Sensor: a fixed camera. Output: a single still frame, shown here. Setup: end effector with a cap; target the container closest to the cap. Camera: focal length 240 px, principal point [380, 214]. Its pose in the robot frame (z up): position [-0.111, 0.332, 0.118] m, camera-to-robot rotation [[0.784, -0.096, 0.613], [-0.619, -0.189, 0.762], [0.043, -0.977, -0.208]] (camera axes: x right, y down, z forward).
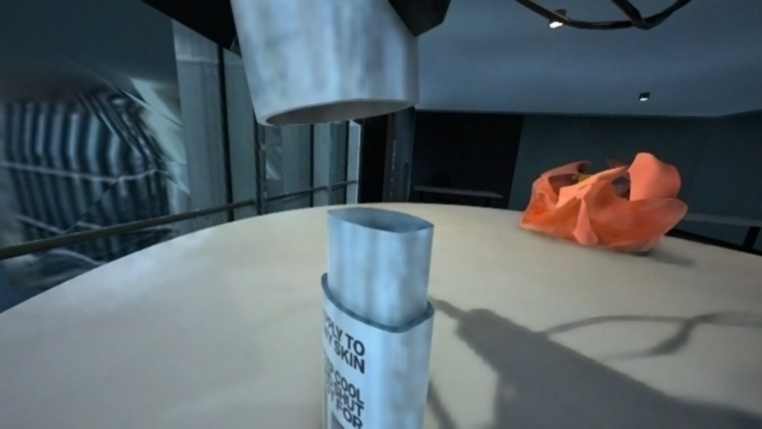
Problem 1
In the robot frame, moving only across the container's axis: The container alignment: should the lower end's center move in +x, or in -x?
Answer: +x
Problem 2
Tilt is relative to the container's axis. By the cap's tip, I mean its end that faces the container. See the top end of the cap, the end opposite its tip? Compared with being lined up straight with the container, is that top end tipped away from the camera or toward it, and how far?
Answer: Toward the camera, 4.1 degrees.
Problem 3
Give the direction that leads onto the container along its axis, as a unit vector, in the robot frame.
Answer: [0.00, 0.00, -1.00]
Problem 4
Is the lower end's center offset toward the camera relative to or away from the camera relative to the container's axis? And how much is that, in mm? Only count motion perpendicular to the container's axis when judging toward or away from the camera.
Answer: 15.3 mm toward
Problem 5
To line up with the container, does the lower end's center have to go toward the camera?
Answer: No
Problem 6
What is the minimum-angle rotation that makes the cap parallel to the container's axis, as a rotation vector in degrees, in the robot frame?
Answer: [1, 9, 0]
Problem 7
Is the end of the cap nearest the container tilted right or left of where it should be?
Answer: right
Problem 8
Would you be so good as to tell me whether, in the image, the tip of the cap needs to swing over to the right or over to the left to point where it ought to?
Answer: It needs to swing 7.9° over to the left.
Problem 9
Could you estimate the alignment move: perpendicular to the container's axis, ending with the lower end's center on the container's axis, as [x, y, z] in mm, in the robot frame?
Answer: [19.4, 5.8, 0.0]
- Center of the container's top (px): [375, 215]
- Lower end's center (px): [329, 117]
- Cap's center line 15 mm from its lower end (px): [319, 45]
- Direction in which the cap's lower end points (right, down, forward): [0.09, 0.95, 0.29]
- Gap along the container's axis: 27.4 mm
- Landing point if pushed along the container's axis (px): [329, 227]
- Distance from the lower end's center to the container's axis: 20.2 mm
